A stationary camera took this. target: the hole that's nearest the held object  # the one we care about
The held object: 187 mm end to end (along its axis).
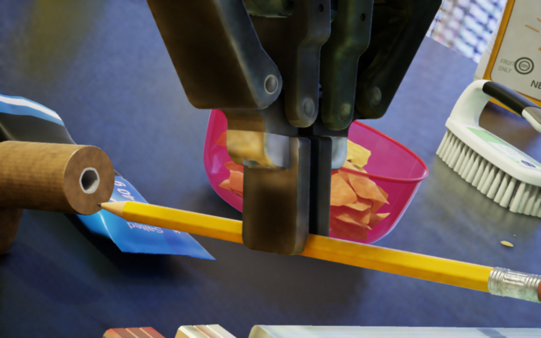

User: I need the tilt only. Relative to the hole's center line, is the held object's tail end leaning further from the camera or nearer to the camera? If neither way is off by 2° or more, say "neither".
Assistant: neither

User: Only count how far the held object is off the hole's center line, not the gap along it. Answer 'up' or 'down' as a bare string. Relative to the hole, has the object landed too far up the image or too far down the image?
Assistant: down

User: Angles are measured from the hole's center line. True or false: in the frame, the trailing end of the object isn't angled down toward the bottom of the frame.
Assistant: False

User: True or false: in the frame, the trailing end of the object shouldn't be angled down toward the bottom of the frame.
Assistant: True

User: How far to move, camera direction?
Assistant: 4 mm away from the camera.

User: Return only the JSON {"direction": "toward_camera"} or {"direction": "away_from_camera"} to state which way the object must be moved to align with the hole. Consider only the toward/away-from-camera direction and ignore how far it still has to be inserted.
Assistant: {"direction": "away_from_camera"}
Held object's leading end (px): (97, 204)
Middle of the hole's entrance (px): (89, 180)
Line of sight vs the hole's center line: 43°
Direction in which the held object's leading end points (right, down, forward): [-0.76, -0.11, 0.64]
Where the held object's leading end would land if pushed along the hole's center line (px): (80, 202)
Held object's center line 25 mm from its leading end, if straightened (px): (146, 209)
